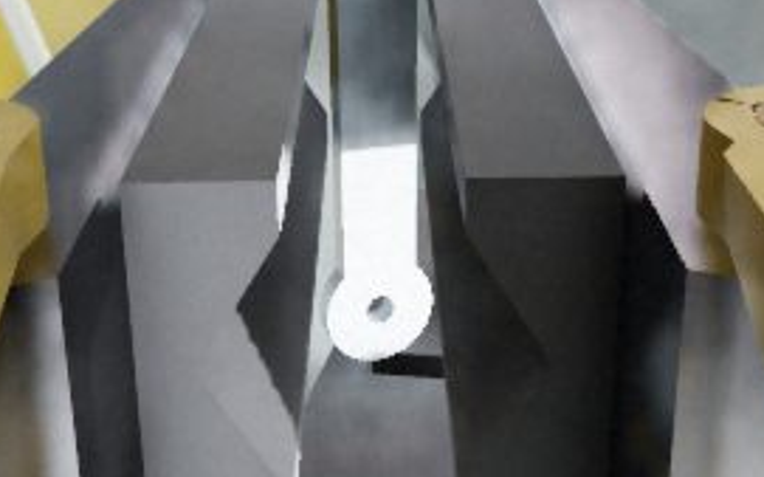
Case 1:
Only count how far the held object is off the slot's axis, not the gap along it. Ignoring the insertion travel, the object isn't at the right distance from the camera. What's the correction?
Bring it closer to the camera.

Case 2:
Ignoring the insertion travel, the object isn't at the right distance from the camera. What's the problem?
It's too far from the camera.

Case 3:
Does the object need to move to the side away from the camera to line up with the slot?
No

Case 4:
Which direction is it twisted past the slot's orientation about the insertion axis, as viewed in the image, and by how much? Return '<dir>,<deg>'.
counterclockwise,33

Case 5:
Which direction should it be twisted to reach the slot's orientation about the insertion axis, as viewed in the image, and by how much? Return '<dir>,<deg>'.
clockwise,33

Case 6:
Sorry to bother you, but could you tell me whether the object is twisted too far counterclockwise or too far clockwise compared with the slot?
Counterclockwise

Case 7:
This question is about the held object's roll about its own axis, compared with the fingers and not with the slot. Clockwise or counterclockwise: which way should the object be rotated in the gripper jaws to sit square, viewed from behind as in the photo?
Clockwise

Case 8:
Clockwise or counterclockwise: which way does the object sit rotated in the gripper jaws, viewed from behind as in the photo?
Counterclockwise

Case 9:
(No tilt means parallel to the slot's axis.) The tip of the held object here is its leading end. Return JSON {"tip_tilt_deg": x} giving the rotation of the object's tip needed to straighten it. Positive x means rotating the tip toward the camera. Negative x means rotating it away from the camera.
{"tip_tilt_deg": 4}

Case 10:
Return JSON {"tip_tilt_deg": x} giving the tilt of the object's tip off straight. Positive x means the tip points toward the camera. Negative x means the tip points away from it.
{"tip_tilt_deg": -4}

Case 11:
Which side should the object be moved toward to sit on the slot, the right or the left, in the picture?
right

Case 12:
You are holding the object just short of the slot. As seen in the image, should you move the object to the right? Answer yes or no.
Yes
